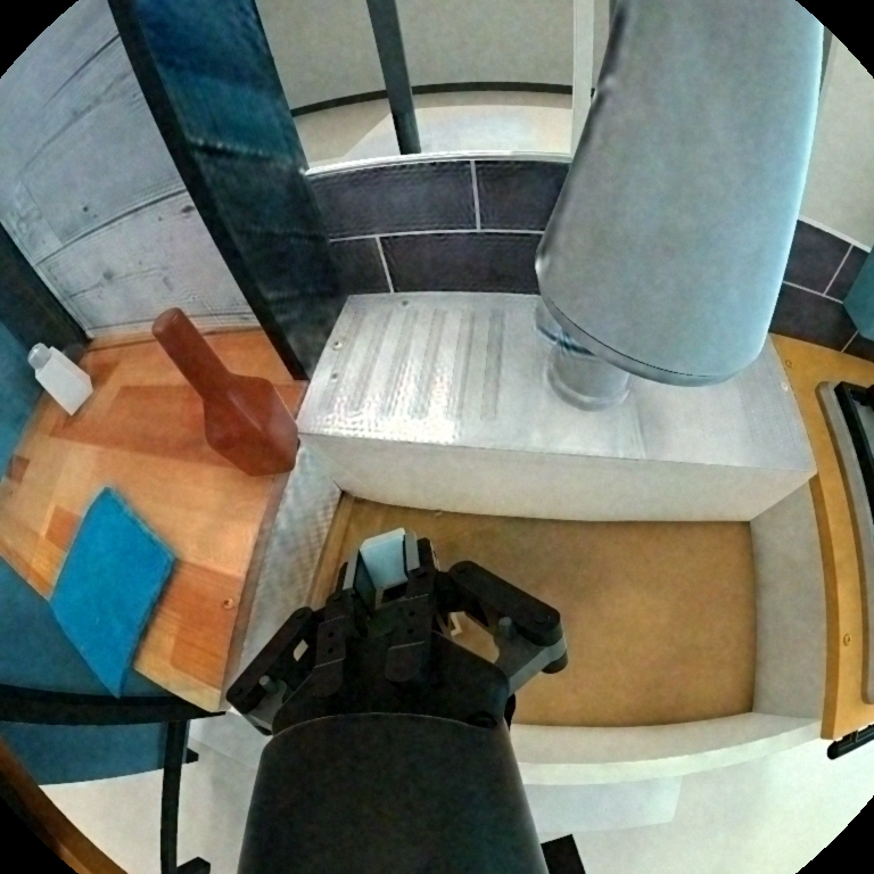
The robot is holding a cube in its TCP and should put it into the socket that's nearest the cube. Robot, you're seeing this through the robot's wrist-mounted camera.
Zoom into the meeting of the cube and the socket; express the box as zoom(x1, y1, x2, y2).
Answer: zoom(330, 510, 450, 630)
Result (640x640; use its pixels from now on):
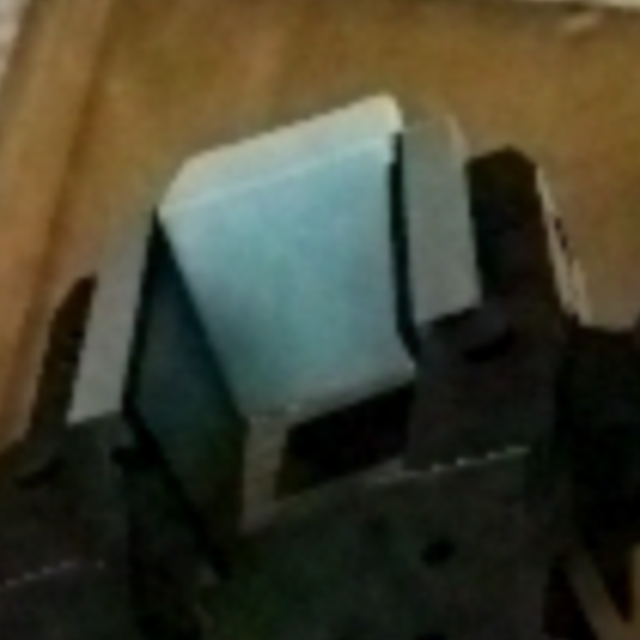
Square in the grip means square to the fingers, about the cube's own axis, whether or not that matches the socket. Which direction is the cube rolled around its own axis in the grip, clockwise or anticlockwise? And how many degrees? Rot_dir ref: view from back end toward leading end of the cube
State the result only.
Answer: 5° anticlockwise
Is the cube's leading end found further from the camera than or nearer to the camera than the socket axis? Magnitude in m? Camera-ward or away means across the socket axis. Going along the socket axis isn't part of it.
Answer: Unclear from this view: probably between 0.0090 m nearer and 0.0020 m further. A closer look or another angle would help.
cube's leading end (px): [359, 357]
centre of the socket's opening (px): [394, 421]
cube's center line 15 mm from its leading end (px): [308, 227]
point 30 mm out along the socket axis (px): [282, 164]
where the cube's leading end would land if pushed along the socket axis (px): [388, 423]
